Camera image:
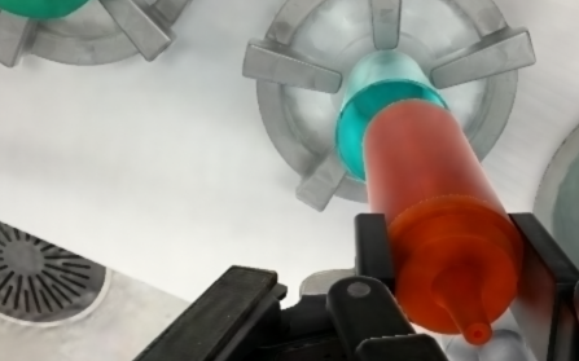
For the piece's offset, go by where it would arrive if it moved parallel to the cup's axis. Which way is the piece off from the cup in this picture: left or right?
right
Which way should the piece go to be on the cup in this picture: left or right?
left
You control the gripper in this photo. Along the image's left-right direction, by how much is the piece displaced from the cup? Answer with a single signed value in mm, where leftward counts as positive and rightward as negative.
-6 mm
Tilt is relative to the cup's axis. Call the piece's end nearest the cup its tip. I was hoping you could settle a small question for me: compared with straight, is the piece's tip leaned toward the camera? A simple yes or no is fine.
Yes
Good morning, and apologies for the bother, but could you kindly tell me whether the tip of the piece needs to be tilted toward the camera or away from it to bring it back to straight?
Away
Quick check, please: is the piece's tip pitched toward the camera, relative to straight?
Yes
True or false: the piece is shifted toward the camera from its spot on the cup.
True
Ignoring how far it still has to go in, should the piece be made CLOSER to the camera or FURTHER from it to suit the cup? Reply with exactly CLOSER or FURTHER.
FURTHER
